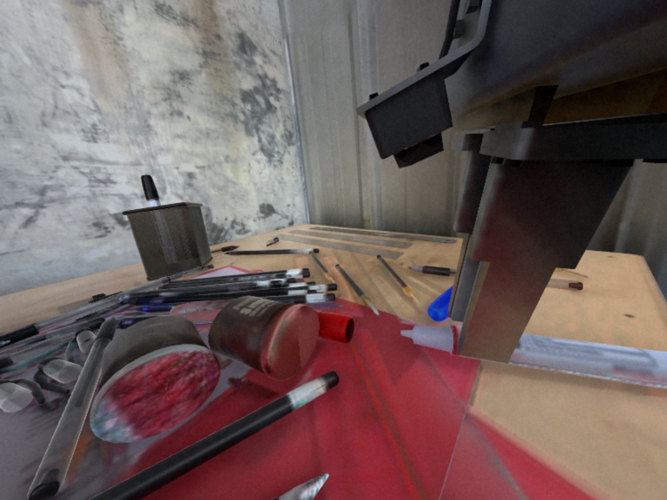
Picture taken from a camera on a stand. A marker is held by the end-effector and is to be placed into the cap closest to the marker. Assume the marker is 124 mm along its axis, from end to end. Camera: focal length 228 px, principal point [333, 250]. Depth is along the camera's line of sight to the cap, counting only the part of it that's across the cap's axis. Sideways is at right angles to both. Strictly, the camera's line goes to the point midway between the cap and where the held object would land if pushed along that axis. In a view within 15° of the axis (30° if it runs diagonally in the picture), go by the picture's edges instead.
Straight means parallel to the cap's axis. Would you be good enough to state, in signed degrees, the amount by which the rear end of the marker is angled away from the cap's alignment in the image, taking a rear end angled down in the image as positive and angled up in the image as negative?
-2.8°

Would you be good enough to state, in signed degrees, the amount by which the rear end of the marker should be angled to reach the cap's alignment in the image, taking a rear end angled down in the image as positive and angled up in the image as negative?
+2.8°

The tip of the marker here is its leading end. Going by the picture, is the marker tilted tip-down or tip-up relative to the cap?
tip-down

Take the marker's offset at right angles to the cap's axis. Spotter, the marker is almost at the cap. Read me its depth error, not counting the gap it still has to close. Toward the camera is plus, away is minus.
+3.3 mm

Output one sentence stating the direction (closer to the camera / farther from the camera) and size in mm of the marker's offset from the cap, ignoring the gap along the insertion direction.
The marker is 3.3 mm closer to the camera.

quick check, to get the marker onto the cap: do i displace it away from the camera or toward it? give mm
away from the camera, 3.3 mm

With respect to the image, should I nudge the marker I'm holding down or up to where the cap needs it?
down

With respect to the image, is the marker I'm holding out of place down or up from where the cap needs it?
up

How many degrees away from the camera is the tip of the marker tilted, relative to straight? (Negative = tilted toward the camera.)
-8.5°

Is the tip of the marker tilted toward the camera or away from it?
toward

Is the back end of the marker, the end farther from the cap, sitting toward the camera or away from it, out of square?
Away from it
